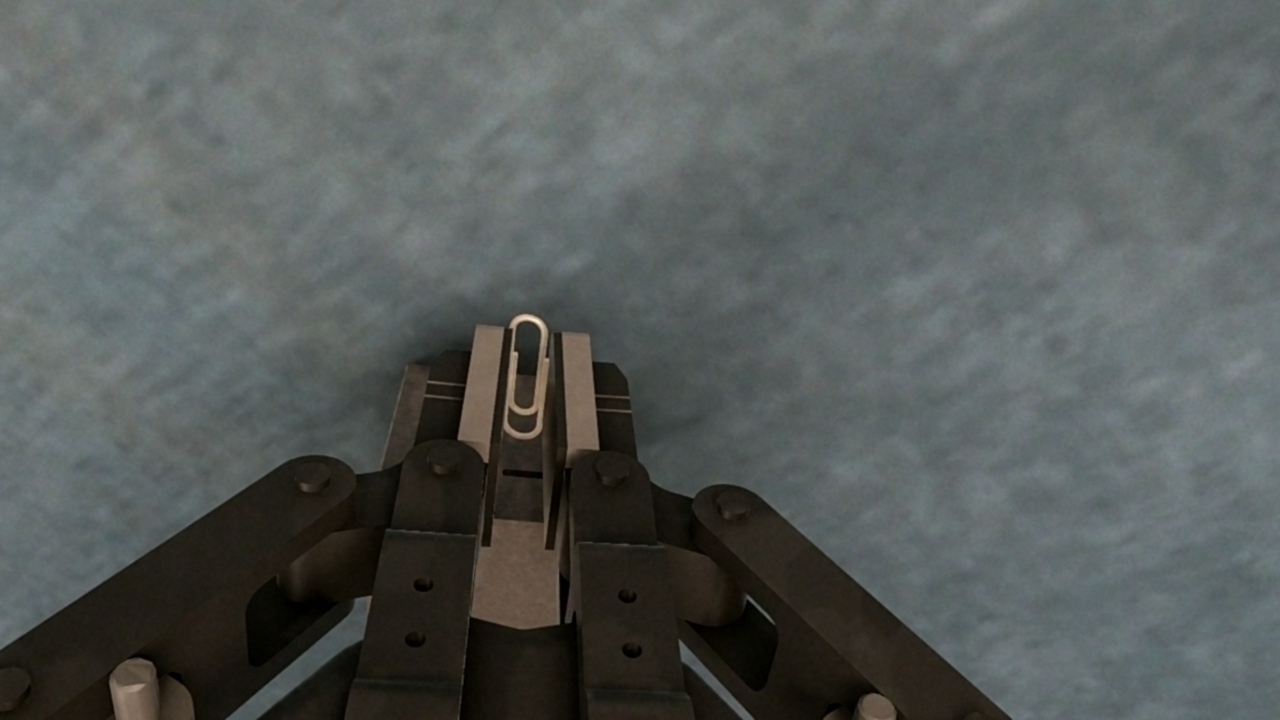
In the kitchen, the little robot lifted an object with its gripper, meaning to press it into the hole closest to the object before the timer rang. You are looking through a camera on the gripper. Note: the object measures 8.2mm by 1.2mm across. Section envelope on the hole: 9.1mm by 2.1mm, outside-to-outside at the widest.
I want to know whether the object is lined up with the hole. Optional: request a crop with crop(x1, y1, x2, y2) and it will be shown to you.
crop(410, 320, 630, 540)
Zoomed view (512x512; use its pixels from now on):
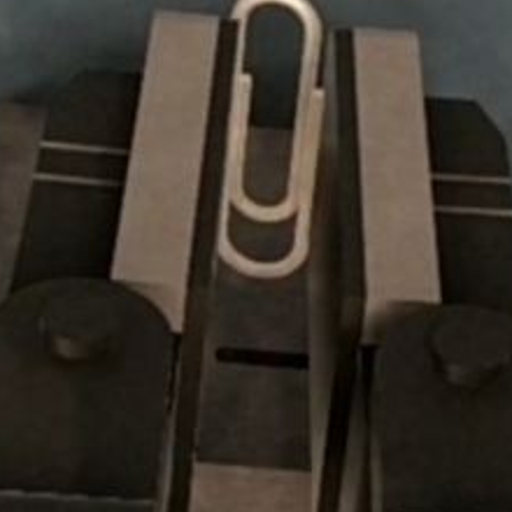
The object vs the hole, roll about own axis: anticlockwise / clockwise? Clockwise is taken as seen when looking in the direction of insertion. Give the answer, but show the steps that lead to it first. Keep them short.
Across its leading end, its midline runs from [219, 267] to [292, 282]
Matched to the hole, that would run from [218, 271] to [293, 278]
So it's rolled about 10° clockwise
Answer: Clockwise
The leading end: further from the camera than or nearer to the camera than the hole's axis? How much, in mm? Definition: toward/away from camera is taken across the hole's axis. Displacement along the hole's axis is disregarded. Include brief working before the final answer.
Leading end at [256, 274], hole at [268, 358]
Gap along the axis ≈ 5.4 mm
Pushed straight in, it lands at [251, 324]
Its miss has a component of 32.6 px further from the camera
Scale that way ≈ 7.43 px/mm
Offset = 32.6 / 7.43 = 4.4 mm
Answer: Further, 4.4 mm
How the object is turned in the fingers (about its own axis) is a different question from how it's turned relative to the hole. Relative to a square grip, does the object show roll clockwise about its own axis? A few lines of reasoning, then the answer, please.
Across its leading end, its midline runs from [219, 267] to [292, 282]
Square in the fingers, that would run from [218, 272] to [293, 277]
So it's rolled about 12° clockwise
Answer: Yes
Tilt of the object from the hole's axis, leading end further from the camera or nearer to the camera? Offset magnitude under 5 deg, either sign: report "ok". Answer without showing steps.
ok
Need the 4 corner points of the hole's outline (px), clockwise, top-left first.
[215, 346], [323, 355], [322, 371], [213, 361]
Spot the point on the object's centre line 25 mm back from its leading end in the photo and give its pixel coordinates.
[282, 28]
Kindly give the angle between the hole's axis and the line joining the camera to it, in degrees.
51 deg
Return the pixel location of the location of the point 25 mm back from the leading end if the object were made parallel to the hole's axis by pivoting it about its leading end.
[280, 25]
